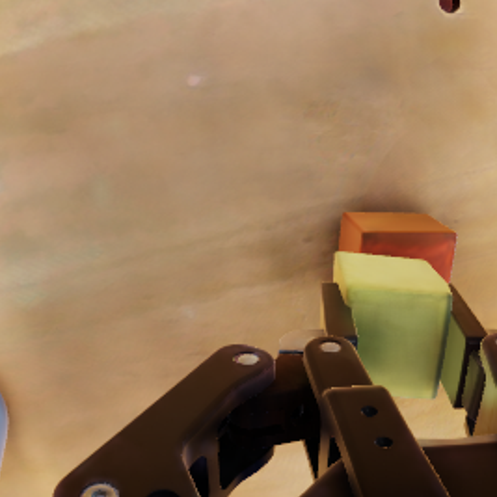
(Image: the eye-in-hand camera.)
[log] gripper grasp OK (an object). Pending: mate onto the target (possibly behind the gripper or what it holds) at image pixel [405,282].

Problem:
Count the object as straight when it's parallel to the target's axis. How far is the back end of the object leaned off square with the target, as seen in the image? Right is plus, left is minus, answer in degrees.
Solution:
-15°
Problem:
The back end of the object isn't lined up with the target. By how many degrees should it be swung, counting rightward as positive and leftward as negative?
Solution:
+15°
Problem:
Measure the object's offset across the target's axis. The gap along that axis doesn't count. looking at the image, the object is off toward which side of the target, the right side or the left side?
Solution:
the left side
